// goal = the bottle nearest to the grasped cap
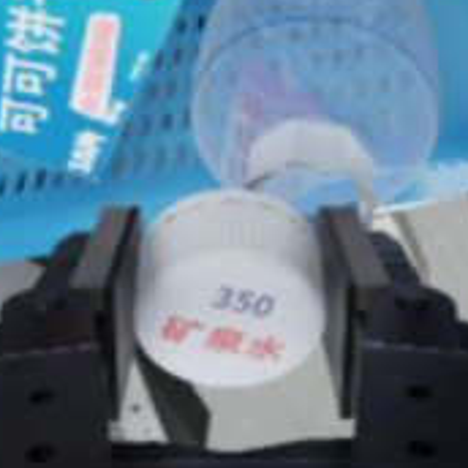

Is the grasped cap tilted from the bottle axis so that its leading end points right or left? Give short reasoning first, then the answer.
Leading end at (229, 258)
10 mm back along its center line: (230, 297)
If it were straight, that would be at (223, 299)
The difference has a component of 7.0 px right
At about 5.73 px/mm, that's 7.0 / 5.73 = 1.2 mm
Its rear end leans asin(1.2 / 10) = 7° that way, so its leading end points left
=> Left
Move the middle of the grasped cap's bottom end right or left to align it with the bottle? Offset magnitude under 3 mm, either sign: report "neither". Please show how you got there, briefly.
Leading end at (229, 258), bottle at (307, 214)
Gap along the axis ≈ 13.1 mm
Pushed straight on, it lands at (237, 210)
Its miss has a component of 69.7 px left
Scale that way ≈ 5.09 px/mm
Offset = 69.7 / 5.09 = 13.7 mm
=> Right
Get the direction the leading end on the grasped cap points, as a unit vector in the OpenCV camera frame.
[-0.04, -0.57, 0.82]
